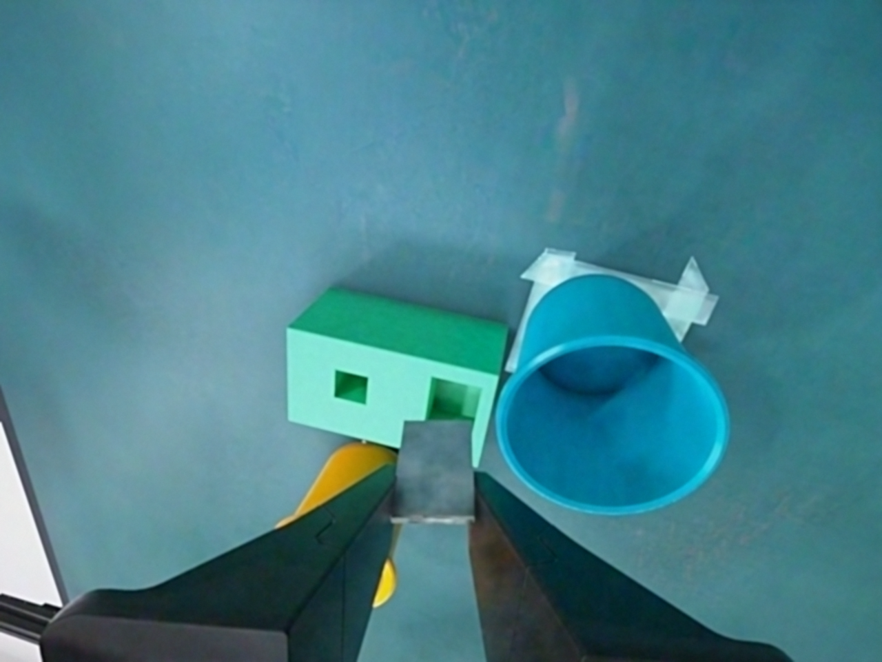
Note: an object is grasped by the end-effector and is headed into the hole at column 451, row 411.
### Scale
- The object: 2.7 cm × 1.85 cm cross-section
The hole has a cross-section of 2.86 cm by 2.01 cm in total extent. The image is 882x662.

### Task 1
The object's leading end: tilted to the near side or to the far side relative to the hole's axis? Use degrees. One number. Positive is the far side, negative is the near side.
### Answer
-4
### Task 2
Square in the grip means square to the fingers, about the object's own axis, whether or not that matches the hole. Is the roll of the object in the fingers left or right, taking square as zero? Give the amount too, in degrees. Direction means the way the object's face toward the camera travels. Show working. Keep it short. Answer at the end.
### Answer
Across its leading end, its midline runs from (406, 453) to (471, 454)
Square in the fingers, that would run from (406, 451) to (471, 456)
So it's rolled about 5° left
=> 5 degrees left
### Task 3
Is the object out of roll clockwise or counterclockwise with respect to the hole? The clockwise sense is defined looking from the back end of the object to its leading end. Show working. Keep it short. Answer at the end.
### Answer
Across its leading end, its midline runs from (406, 453) to (471, 454)
Matched to the hole, that would run from (406, 450) to (470, 457)
So it's rolled about 8° counterclockwise
=> counterclockwise
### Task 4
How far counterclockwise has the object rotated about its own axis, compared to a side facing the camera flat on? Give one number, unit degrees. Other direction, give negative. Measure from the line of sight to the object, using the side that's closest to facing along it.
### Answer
+3
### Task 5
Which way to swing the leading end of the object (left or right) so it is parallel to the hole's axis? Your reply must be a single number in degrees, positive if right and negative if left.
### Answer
+11
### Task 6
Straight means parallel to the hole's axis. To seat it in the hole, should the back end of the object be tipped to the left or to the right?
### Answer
left
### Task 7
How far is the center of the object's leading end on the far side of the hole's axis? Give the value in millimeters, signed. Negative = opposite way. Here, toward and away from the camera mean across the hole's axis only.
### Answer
-22.1
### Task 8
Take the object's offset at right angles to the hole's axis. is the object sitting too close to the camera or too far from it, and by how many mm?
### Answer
too close to the camera, 22.1 mm
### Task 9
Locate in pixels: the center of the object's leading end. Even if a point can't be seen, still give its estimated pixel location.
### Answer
(438, 454)
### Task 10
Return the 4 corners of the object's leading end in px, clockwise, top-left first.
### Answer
(403, 419), (472, 419), (470, 485), (409, 484)
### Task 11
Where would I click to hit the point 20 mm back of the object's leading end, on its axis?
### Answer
(435, 515)
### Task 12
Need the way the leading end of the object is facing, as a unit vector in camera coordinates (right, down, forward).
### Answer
[0.04, -0.56, 0.83]
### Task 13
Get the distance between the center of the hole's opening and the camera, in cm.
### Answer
19.6 cm
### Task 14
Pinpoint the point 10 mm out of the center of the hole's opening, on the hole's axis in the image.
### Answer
(446, 427)
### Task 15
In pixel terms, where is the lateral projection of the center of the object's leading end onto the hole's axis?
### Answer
(422, 505)
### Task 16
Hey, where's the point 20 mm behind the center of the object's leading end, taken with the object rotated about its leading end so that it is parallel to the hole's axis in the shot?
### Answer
(422, 507)
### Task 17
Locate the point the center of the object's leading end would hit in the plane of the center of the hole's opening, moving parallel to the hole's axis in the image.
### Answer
(465, 366)
